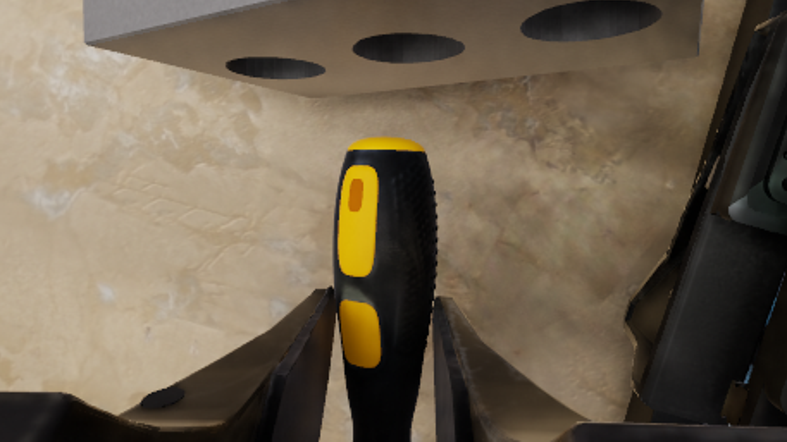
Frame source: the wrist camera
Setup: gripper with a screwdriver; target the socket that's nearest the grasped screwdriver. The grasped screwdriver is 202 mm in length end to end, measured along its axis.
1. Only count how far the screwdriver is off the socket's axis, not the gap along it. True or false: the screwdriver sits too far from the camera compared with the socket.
False
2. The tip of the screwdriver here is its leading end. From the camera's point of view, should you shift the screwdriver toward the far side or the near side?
The far side
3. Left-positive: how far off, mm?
6 mm
